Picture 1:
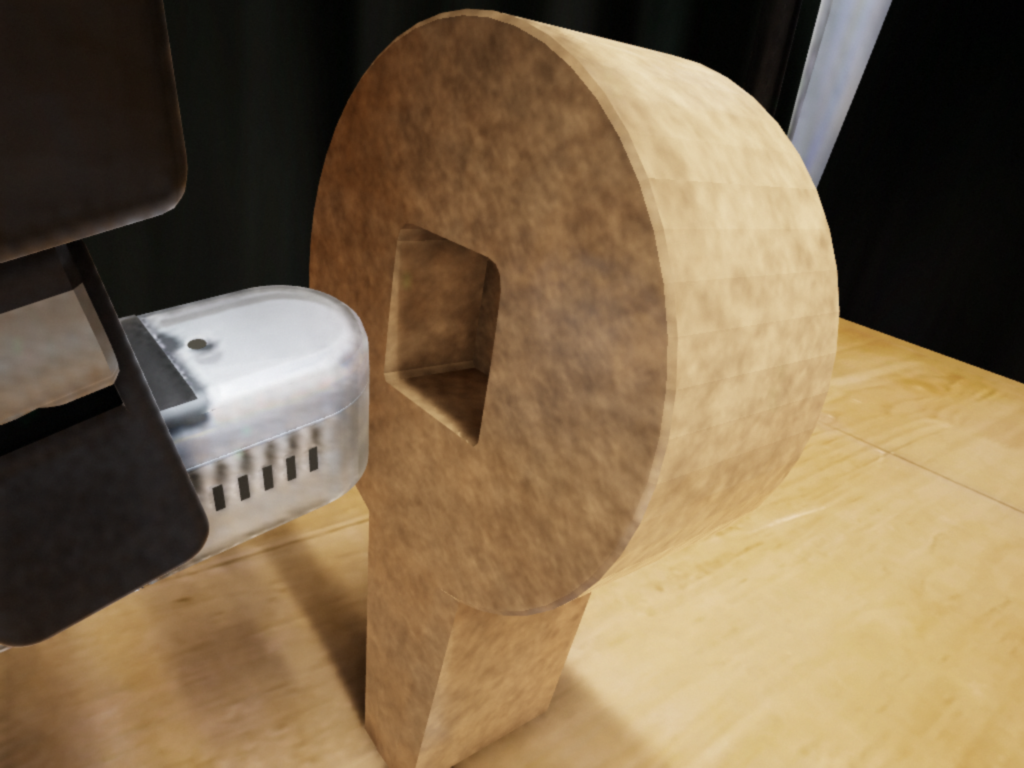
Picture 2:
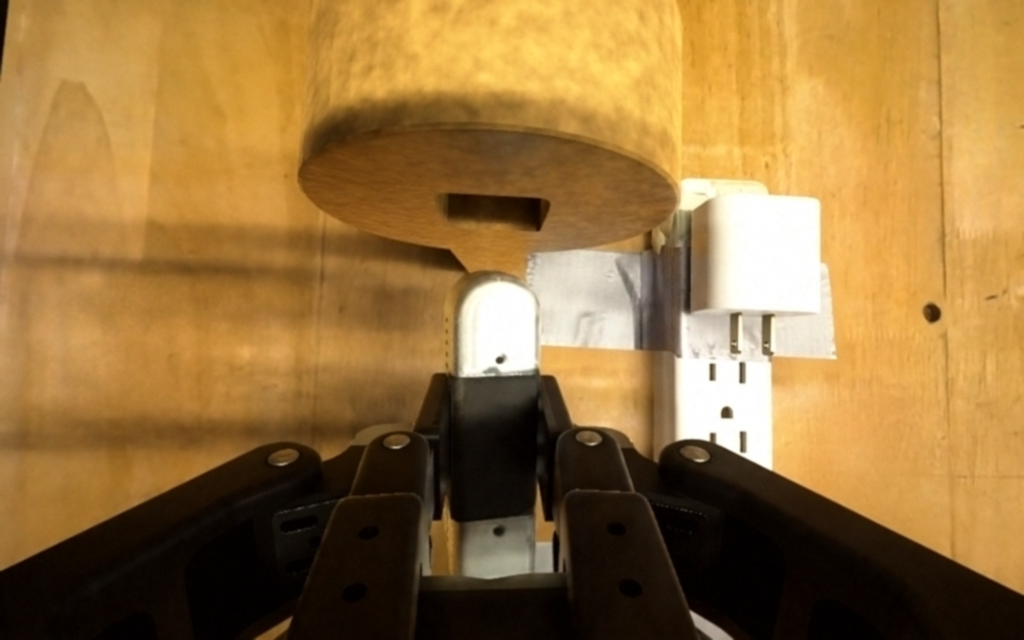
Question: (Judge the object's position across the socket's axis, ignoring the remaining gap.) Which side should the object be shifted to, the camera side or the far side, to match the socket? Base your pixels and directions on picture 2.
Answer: The camera side, 5.3 mm.
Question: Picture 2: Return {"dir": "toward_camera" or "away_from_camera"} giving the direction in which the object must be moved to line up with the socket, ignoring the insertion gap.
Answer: {"dir": "toward_camera"}
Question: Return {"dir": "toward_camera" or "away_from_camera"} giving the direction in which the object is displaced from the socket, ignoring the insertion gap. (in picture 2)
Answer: {"dir": "away_from_camera"}
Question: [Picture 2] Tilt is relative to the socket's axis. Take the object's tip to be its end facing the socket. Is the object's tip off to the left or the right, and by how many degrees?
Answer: The left, 2°
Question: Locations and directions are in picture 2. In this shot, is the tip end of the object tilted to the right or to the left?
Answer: It's tilted to the left.
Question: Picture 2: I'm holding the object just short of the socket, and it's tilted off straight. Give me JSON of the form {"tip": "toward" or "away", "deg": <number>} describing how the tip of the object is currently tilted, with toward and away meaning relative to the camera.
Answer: {"tip": "toward", "deg": 11}
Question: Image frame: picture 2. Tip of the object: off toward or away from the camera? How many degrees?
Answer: Toward, 11°
